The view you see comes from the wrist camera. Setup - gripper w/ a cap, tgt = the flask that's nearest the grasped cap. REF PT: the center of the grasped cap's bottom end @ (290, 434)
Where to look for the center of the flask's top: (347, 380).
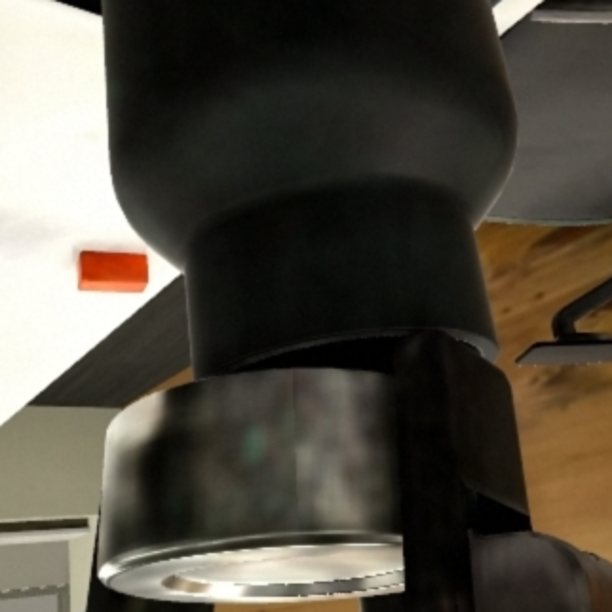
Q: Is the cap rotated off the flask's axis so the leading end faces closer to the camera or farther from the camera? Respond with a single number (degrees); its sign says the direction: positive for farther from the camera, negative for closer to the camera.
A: 7
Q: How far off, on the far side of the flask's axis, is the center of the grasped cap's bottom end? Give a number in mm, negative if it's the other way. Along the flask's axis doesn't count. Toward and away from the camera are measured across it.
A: 1.5
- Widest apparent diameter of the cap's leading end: 364 px
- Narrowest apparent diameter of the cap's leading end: 114 px
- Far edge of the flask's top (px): (346, 413)
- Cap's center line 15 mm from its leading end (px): (294, 531)
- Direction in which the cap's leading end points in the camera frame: [-0.05, -0.89, 0.45]
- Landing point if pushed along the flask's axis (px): (285, 391)
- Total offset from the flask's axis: 10.2 mm
